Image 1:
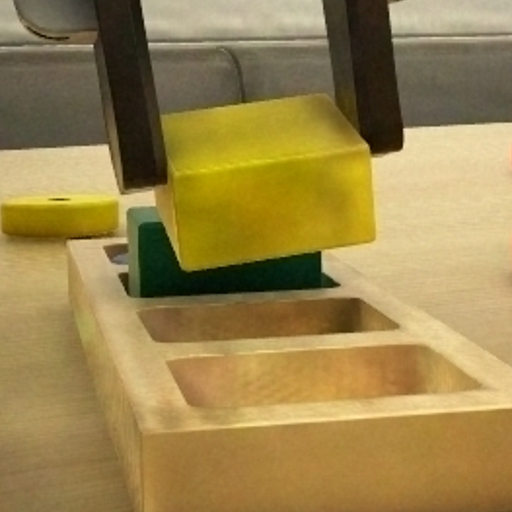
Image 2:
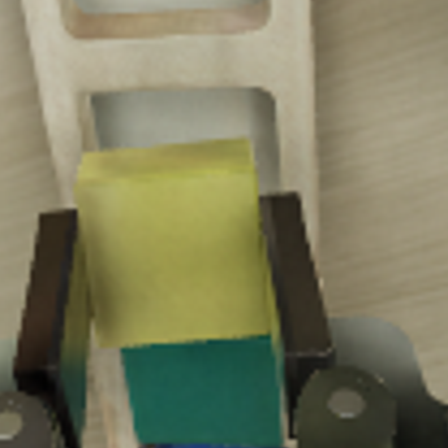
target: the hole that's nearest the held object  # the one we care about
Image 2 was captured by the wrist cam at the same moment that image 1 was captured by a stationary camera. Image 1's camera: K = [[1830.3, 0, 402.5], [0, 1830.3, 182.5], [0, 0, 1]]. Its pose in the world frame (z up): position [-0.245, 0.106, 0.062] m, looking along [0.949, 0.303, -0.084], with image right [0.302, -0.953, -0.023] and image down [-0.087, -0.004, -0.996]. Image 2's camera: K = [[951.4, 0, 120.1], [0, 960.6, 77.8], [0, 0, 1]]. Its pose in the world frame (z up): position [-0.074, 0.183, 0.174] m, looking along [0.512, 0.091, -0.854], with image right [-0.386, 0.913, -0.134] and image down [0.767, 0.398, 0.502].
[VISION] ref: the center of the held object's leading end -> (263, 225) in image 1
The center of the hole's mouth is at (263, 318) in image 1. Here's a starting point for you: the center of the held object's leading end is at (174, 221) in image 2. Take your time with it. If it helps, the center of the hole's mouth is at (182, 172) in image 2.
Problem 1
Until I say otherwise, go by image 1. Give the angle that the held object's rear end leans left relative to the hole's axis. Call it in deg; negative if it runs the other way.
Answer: 4
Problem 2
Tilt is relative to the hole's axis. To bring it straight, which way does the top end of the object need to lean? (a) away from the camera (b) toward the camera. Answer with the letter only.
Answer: a
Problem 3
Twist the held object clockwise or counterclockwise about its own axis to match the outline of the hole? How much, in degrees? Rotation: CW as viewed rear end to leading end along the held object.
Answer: Clockwise, 1°
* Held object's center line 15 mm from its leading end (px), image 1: (254, 140)
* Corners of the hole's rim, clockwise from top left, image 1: (134, 307), (358, 295), (406, 329), (153, 344)
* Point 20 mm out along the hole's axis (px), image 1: (260, 198)
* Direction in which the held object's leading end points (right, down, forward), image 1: [0.07, 0.94, 0.33]
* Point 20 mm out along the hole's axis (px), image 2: (174, 235)
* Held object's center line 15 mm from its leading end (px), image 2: (173, 257)
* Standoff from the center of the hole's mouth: 15 mm
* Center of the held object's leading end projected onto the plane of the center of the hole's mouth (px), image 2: (181, 174)
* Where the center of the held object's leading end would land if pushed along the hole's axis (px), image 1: (265, 317)
